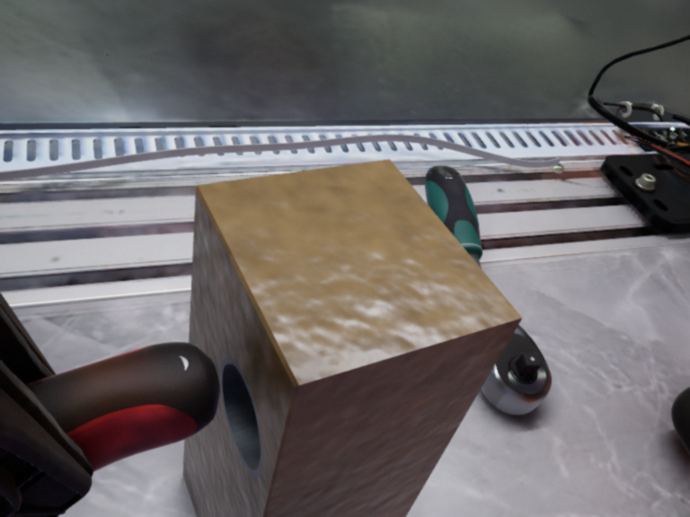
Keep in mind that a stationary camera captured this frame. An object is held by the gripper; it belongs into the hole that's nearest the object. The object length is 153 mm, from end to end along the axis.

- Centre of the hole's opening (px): (240, 415)
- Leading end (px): (215, 375)
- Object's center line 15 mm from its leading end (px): (141, 400)
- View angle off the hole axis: 76°
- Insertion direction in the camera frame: [0.87, -0.18, 0.45]
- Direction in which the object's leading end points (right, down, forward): [0.89, -0.26, 0.38]
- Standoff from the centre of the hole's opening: 4.0 mm
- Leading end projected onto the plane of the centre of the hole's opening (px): (233, 370)
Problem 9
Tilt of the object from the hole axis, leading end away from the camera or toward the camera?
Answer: Toward
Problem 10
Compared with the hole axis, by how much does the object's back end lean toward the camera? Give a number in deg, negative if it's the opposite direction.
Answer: -5
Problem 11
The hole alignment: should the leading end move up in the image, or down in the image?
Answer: Down
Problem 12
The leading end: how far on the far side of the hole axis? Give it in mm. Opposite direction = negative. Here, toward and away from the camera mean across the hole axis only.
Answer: -4.0
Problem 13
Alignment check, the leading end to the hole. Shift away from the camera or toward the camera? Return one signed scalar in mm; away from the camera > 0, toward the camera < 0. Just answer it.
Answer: 4.0
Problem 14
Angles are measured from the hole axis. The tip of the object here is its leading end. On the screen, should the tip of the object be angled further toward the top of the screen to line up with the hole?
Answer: No
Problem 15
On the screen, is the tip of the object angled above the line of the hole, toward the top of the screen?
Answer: Yes
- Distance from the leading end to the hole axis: 10.3 mm
